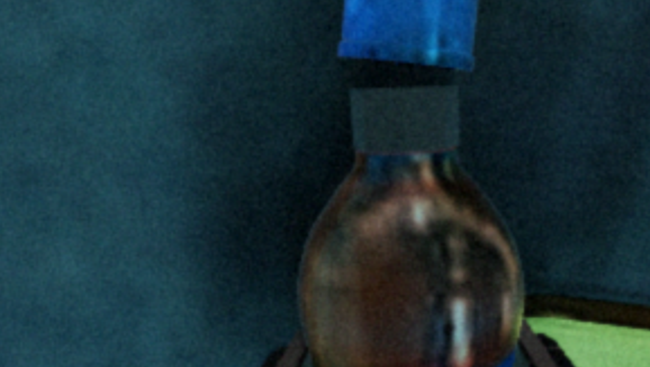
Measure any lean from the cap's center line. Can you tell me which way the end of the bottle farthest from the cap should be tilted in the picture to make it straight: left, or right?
Left

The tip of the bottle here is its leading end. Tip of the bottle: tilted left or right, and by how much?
Left by 7.4°

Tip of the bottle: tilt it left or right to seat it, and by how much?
Right by 7.4°
